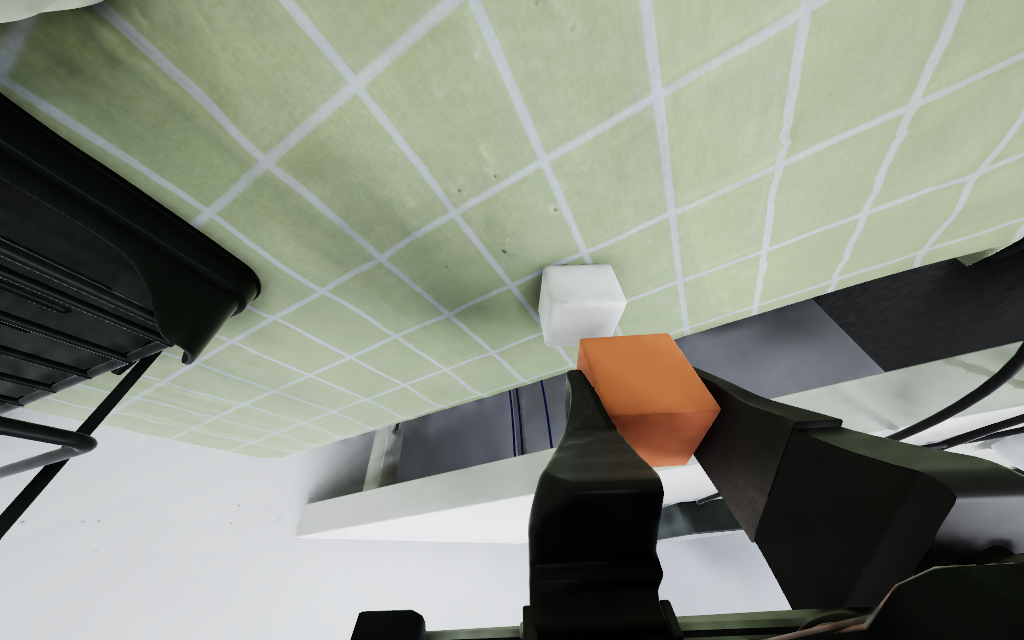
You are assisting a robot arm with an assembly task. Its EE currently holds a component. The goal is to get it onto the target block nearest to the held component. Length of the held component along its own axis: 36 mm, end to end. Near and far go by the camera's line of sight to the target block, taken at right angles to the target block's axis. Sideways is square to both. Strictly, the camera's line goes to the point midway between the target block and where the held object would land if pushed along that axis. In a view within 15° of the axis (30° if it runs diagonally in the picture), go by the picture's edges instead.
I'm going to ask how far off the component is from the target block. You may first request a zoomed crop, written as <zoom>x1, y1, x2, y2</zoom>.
<zoom>470, 240, 720, 490</zoom>
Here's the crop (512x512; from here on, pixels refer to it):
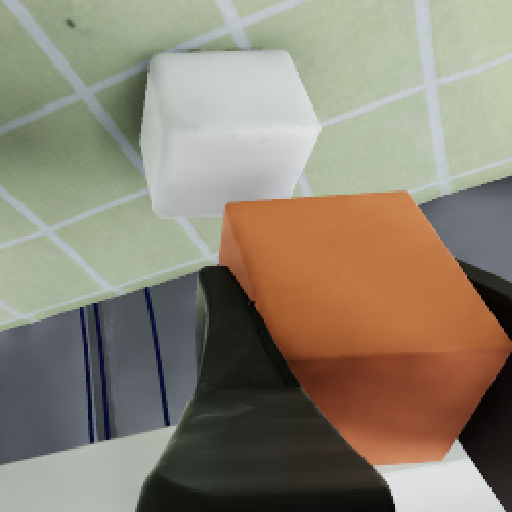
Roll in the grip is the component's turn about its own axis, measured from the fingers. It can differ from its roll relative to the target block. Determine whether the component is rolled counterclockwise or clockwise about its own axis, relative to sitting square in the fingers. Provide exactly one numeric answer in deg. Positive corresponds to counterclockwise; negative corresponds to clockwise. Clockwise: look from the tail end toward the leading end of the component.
2
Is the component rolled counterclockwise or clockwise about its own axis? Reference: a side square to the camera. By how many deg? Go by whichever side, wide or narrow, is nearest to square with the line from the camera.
Clockwise, 24°
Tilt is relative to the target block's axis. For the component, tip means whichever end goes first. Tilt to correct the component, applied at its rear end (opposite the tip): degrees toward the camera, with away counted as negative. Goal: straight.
-12°
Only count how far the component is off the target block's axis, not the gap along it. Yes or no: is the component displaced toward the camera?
No
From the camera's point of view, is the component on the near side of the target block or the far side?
The far side.
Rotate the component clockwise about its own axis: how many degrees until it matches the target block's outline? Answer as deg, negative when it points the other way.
4
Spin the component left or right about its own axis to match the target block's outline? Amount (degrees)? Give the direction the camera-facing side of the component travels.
Right, 4°
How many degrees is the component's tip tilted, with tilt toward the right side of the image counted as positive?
-2°
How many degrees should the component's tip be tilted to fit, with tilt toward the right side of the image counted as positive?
2°
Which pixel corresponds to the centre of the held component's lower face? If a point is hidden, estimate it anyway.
(301, 257)
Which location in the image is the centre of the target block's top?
(233, 180)
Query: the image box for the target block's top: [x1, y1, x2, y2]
[155, 130, 324, 222]
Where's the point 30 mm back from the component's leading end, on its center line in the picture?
(356, 386)
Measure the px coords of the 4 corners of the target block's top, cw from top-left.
(171, 137), (324, 130), (284, 216), (155, 222)
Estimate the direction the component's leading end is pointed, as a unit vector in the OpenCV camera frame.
[-0.03, -0.62, 0.79]
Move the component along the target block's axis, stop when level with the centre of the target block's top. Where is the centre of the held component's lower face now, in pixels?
(275, 181)
